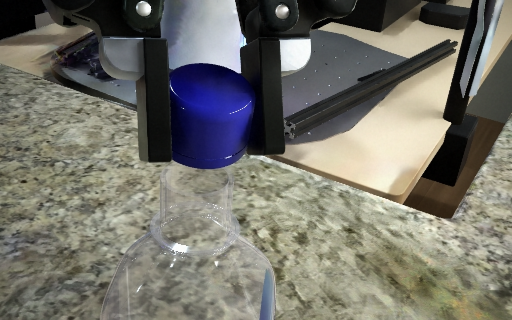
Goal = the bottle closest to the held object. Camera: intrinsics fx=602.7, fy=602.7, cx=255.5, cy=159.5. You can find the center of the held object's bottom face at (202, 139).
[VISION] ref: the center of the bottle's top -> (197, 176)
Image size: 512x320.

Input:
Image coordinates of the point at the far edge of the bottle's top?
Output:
(198, 158)
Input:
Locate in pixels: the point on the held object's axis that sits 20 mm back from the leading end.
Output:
(208, 90)
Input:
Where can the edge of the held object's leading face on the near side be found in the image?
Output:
(200, 169)
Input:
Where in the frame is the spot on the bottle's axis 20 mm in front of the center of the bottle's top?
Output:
(199, 124)
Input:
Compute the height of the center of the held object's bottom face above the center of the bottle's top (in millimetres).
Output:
12 mm
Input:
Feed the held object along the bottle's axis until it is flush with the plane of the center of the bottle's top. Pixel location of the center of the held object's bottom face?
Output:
(200, 170)
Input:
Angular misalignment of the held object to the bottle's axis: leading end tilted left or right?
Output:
Left
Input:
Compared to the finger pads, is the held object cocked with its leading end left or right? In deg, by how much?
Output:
Right, 1°
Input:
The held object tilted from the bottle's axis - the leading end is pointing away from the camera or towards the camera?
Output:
Away
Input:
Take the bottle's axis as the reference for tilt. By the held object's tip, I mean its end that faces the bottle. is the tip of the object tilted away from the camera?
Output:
yes
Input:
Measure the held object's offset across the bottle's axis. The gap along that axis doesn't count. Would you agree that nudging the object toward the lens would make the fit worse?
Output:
No
